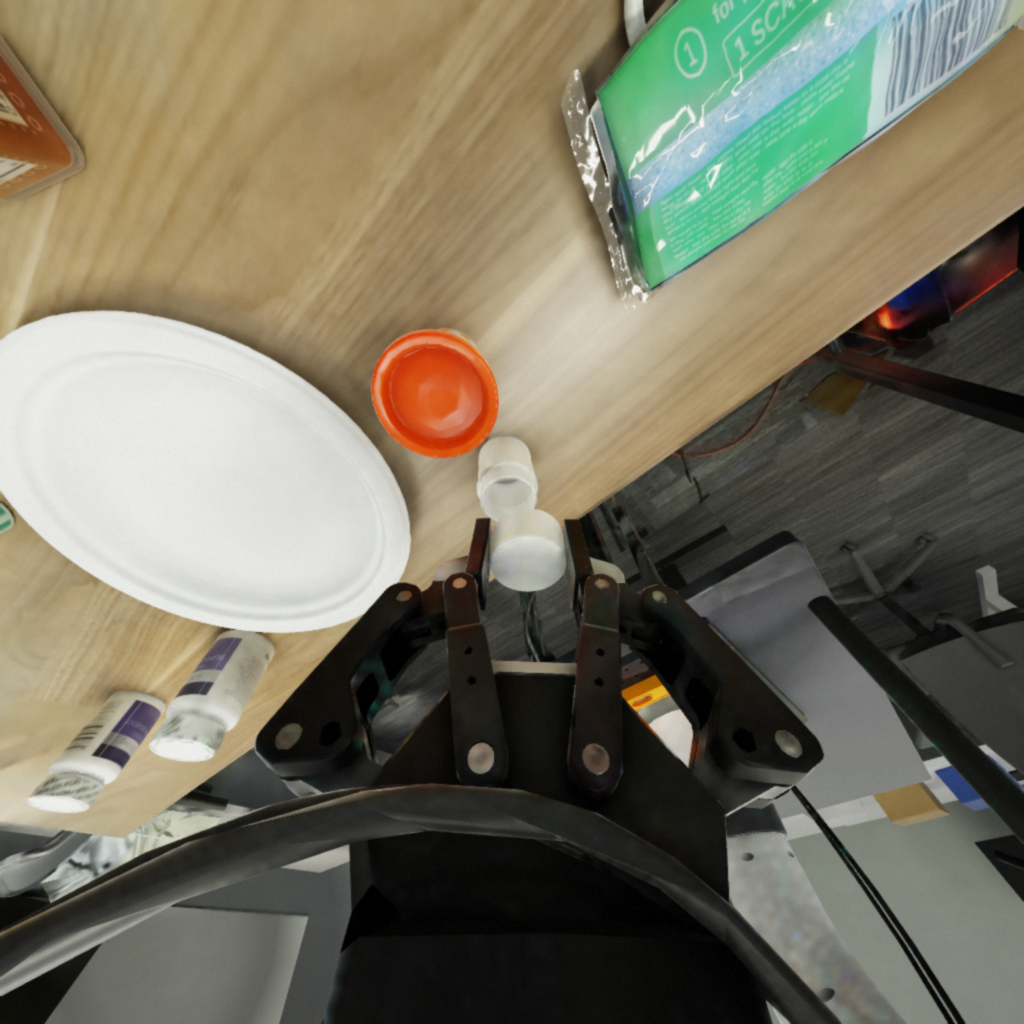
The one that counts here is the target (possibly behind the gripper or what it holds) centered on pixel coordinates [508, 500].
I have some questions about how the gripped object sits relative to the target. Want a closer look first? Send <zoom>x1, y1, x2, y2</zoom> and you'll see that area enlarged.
<zoom>460, 430, 620, 590</zoom>
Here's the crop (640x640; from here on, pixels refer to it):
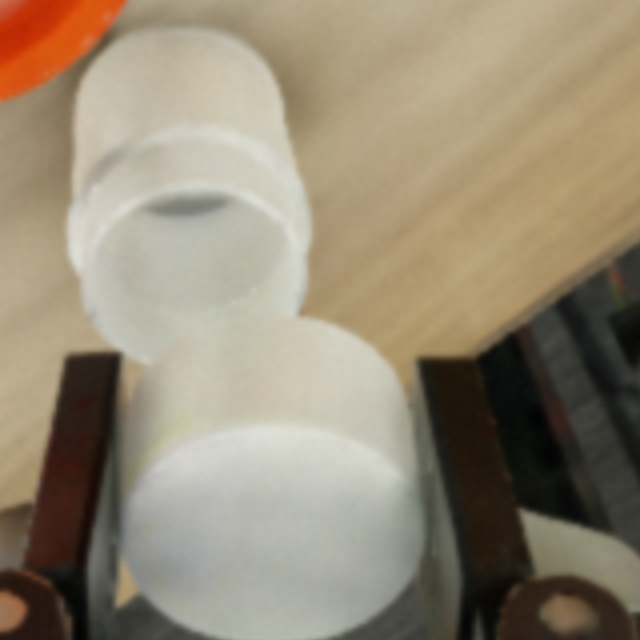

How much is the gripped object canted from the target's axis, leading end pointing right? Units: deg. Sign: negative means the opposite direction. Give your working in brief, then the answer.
Leading end at [267, 426]
20 mm back along its center line: [272, 550]
If it were straight, that would be at [283, 547]
The difference has a component of 12.0 px left
At about 9.58 px/mm, that's 12.0 / 9.58 = 1.3 mm
Its back end leans asin(1.3 / 20) = 4° that way, so its leading end points right
So: 4

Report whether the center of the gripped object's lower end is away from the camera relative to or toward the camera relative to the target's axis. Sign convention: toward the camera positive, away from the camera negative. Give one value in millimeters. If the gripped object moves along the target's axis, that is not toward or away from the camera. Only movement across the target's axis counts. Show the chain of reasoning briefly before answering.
Leading end at [267, 426], target at [193, 283]
Gap along the axis ≈ 26.3 mm
Pushed straight on, it lands at [250, 298]
Its miss has a component of 20.9 px away from the camera
Scale that way ≈ 6.36 px/mm
Offset = 20.9 / 6.36 = 3.3 mm
So: -3.3

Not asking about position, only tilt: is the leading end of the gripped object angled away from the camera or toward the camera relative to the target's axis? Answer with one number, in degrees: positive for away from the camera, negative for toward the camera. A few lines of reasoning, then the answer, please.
If it were straight, the gripped object would be seen about 40° from end-on
It's seen about 41° from end-on
Its back end leans 41 - 40 = 1° away from the camera, so its leading end points toward the camera
So: -1

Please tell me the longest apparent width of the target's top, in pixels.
228

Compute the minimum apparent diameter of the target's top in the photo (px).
191

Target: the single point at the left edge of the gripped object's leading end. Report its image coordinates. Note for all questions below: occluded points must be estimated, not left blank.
[127, 435]

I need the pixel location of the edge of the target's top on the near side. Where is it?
[181, 183]

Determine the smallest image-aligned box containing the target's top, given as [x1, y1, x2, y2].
[80, 182, 308, 374]

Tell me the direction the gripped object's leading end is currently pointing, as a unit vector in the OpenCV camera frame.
[0.01, -0.60, 0.80]

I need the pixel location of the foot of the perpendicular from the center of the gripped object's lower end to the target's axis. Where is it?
[203, 410]
